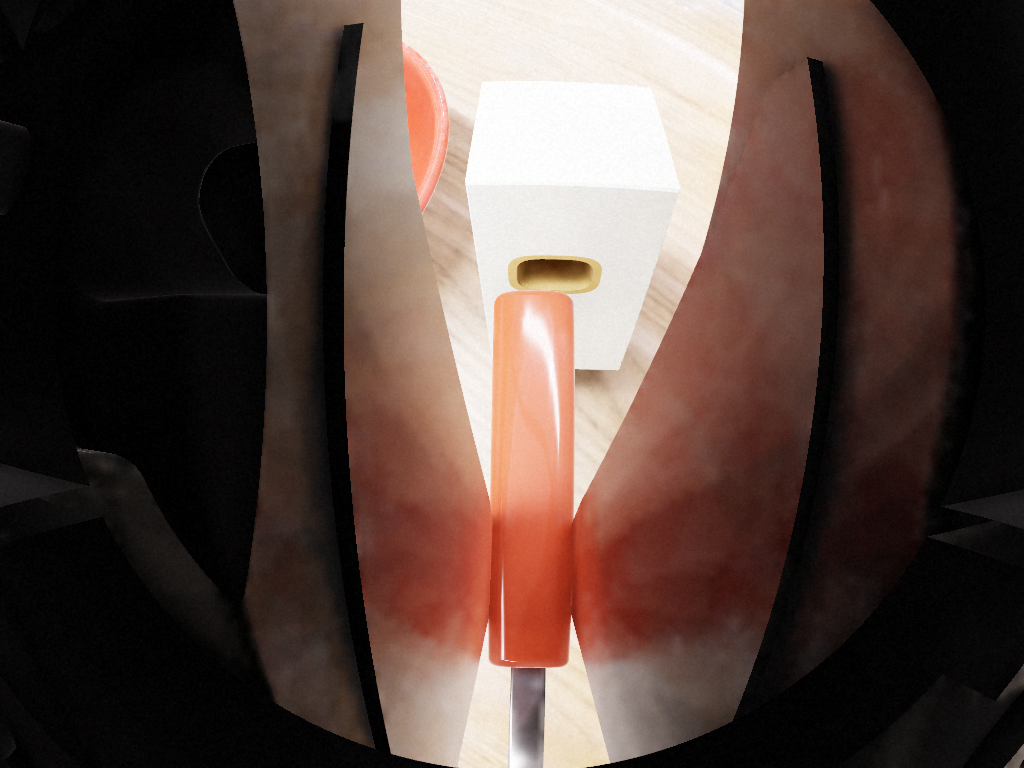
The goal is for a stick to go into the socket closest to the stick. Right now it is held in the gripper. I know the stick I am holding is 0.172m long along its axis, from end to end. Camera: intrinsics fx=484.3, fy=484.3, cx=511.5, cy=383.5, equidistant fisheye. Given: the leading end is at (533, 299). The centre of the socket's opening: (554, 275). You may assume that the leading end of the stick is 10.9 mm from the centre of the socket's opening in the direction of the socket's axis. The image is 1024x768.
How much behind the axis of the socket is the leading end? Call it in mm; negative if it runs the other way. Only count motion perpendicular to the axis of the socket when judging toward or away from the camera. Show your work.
Leading end at (533, 299), socket at (554, 275)
Gap along the axis ≈ 10.9 mm
Pushed straight in, it lands at (534, 266)
Its miss has a component of 8.5 px toward the viewer
Scale that way ≈ 2.23 px/mm
Offset = 8.5 / 2.23 = 3.8 mm
So: -3.8

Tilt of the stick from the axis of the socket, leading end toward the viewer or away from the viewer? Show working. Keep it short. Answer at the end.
Leading end at (533, 299)
50 mm back along its center line: (532, 489)
If it were straight, that would be at (528, 494)
The difference has a component of 4.1 px toward the viewer
At about 0.95 px/mm, that's 4.1 / 0.95 = 4.3 mm
Its back end leans asin(4.3 / 50) = 5° that way, so its leading end points away from the viewer
So: away
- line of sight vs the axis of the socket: 53 degrees
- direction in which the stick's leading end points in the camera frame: [0.03, -0.87, 0.49]
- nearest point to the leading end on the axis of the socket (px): (554, 308)
